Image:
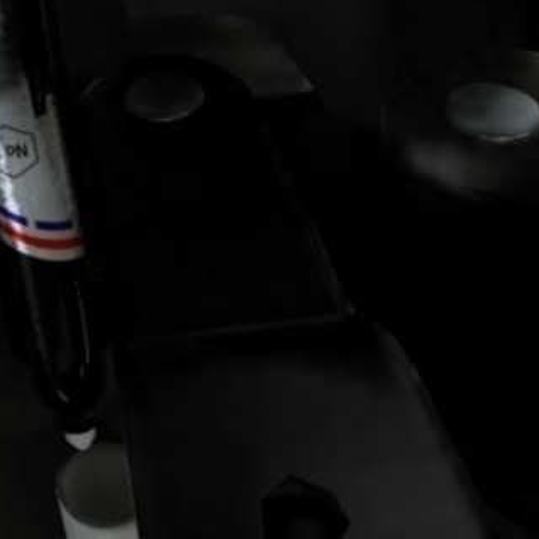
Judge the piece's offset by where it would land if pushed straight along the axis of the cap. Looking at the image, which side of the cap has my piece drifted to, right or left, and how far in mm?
Left, 1.9 mm
